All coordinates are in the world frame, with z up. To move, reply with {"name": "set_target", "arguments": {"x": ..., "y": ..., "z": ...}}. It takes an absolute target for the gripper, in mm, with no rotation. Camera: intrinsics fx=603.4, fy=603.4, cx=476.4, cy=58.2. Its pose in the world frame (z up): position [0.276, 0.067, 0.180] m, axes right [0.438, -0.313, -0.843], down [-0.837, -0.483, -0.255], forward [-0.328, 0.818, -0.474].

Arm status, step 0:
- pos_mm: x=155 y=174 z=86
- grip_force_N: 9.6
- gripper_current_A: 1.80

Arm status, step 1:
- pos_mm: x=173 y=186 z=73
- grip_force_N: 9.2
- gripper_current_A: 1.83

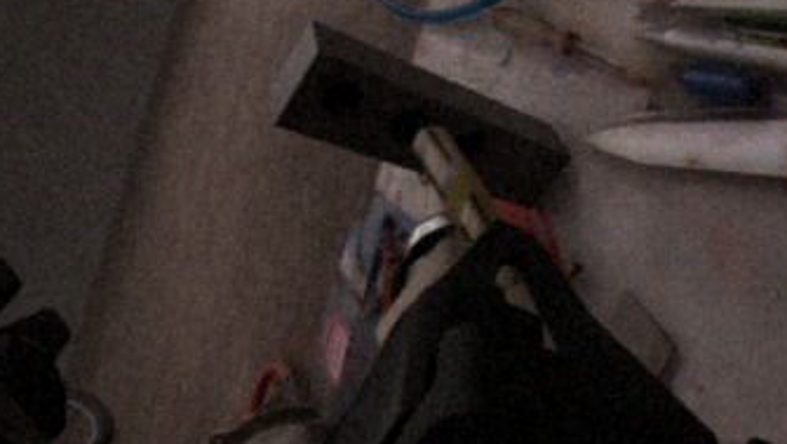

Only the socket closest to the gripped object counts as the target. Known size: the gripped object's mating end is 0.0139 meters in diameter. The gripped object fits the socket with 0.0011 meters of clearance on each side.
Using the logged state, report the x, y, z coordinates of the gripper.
x=173 y=186 z=73
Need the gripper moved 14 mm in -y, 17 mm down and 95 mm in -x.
{"name": "set_target", "arguments": {"x": 78, "y": 172, "z": 56}}
